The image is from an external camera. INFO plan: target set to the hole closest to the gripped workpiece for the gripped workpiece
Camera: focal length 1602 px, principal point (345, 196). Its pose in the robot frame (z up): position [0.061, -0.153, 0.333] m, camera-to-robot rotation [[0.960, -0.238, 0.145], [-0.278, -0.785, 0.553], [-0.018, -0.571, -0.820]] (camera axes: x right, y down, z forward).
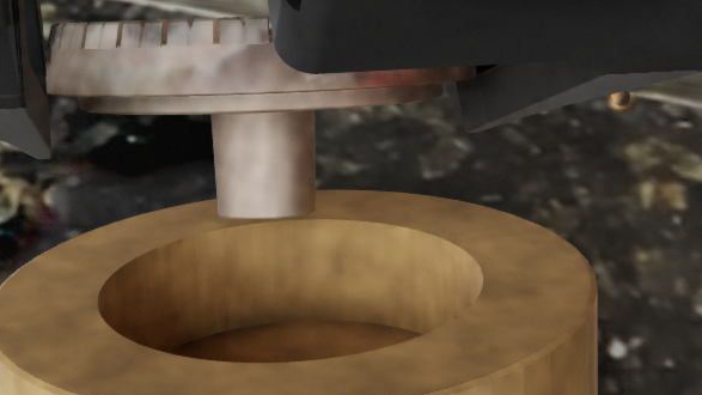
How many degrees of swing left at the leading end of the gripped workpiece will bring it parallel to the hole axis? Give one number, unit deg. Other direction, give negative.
-1

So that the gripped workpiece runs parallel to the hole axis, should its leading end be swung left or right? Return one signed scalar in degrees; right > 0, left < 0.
1

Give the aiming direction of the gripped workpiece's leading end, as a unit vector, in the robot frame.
[-0.19, -0.73, -0.66]

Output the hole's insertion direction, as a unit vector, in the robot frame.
[-0.13, -0.58, -0.80]

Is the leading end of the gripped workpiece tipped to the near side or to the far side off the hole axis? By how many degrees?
near side, 12°

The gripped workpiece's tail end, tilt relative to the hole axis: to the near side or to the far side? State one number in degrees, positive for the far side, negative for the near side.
12

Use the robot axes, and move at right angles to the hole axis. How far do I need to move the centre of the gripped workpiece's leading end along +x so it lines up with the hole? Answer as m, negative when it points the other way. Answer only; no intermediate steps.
0.002

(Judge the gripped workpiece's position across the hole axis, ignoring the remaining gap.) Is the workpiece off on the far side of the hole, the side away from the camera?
Yes

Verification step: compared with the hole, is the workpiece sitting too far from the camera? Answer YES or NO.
YES

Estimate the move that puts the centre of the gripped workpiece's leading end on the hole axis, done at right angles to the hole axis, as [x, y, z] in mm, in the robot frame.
[1.8, -9.6, 6.7]

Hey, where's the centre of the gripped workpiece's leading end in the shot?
(267, 213)

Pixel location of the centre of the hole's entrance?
(290, 283)

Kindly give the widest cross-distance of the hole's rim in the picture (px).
386 px

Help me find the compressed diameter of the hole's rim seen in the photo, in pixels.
141 px

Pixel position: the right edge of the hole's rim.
(481, 269)

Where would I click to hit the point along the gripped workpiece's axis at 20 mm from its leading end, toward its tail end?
(262, 111)

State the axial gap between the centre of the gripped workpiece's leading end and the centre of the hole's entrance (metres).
0.010 m

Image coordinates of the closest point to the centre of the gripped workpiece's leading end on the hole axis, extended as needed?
(287, 231)
